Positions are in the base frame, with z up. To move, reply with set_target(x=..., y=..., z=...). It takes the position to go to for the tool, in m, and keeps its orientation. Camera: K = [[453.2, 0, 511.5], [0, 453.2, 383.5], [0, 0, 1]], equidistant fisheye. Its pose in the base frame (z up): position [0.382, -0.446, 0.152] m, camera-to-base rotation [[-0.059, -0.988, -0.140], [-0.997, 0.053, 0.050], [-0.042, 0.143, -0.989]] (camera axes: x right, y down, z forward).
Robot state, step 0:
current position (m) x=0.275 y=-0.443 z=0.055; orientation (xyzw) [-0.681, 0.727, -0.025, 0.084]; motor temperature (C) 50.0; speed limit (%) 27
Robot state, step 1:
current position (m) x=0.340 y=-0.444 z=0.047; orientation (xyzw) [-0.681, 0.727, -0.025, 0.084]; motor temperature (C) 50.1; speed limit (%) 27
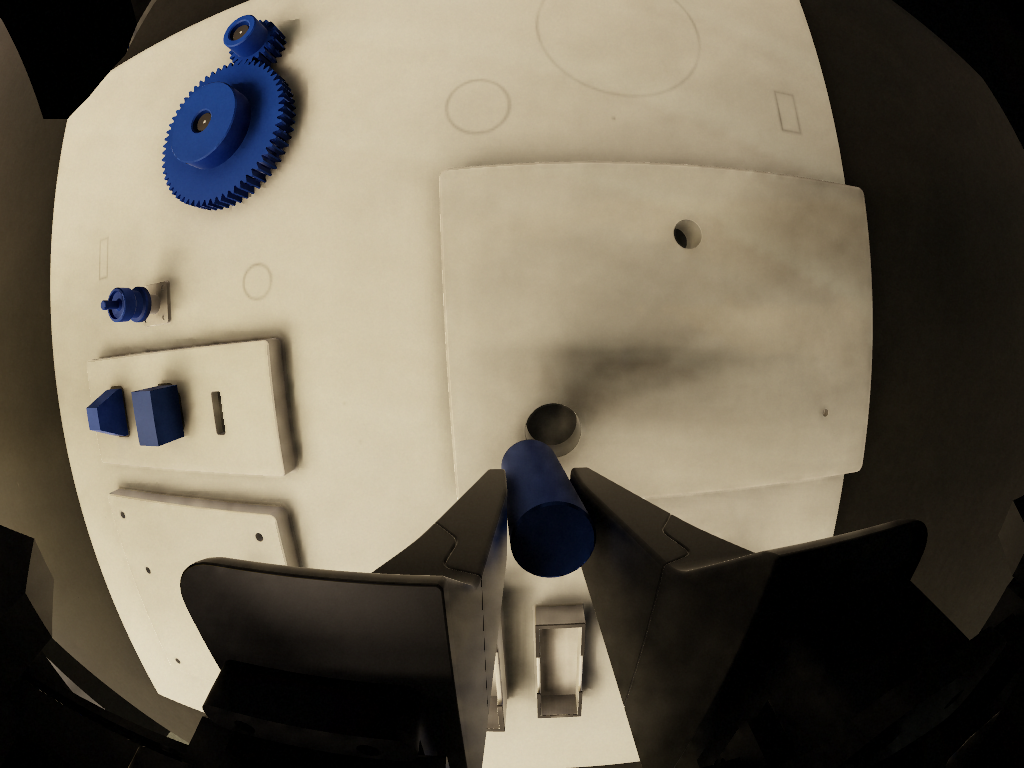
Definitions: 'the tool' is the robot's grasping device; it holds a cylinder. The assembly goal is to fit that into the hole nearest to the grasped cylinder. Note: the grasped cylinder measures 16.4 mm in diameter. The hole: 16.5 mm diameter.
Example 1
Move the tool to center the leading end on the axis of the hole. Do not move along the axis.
set_target(x=0.348, y=-0.452, z=0.047)
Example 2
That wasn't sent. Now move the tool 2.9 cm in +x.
set_target(x=0.369, y=-0.444, z=0.047)
